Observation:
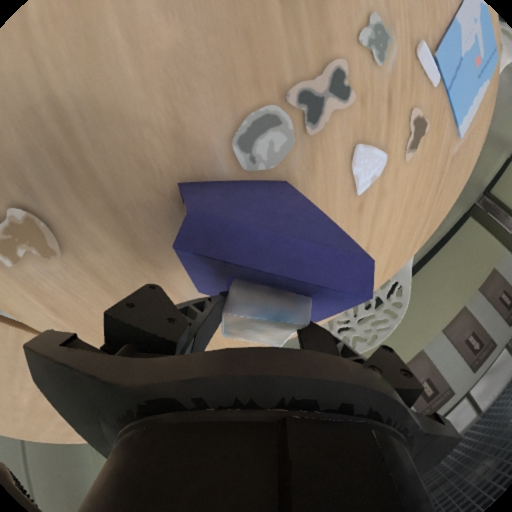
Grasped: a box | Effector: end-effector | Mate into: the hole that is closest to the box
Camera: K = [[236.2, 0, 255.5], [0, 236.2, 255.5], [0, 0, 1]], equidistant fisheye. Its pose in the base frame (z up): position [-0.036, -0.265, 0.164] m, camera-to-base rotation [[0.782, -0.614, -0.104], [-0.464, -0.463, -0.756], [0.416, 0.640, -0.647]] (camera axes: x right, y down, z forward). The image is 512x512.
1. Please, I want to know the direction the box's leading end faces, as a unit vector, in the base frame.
[0.58, -0.20, -0.79]

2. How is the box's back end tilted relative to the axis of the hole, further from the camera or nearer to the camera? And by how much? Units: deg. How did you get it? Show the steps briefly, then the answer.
If it were straight, the box would be seen about 78° from end-on
It's seen about 65° from end-on
Its back end leans 78 - 65 = 13° nearer to the camera, so its leading end points further from the camera
Answer: 13° nearer

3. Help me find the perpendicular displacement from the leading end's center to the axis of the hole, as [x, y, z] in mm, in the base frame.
[-3.3, -0.3, -3.2]

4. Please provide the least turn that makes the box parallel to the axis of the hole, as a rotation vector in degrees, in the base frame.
[8, -7, 8]

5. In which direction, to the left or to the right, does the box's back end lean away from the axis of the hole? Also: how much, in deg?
1° right

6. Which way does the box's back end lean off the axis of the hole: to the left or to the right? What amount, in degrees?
1° right

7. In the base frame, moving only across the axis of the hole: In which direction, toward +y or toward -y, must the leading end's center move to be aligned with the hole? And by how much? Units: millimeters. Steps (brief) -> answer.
Move to the right ≈ -3.9 mm, along [0.63, -0.50, 0.60]
Move further from the camera ≈ 2.6 mm, along [-0.36, -0.87, -0.35]
y: -3.9 × -0.5 + 2.6 × -0.87 = -0.3 mm
Answer: 0.3 mm -y

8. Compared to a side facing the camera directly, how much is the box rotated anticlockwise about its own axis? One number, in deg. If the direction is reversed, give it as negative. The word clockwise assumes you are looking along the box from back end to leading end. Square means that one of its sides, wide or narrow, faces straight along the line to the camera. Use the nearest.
-5

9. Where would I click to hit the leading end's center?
(264, 306)

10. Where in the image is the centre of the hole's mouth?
(261, 297)

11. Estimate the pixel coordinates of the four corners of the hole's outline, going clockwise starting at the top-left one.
(224, 273), (309, 295), (287, 312), (227, 297)

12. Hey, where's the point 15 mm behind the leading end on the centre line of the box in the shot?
(260, 325)

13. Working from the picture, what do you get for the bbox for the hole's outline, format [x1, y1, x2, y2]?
[224, 273, 309, 312]

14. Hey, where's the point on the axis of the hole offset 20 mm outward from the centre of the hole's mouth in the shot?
(255, 322)

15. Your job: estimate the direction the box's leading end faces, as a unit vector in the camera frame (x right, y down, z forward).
[0.22, -0.77, 0.60]

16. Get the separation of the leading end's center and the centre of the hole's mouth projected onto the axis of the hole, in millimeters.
7.2

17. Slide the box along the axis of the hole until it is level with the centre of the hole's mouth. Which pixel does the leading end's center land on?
(266, 297)
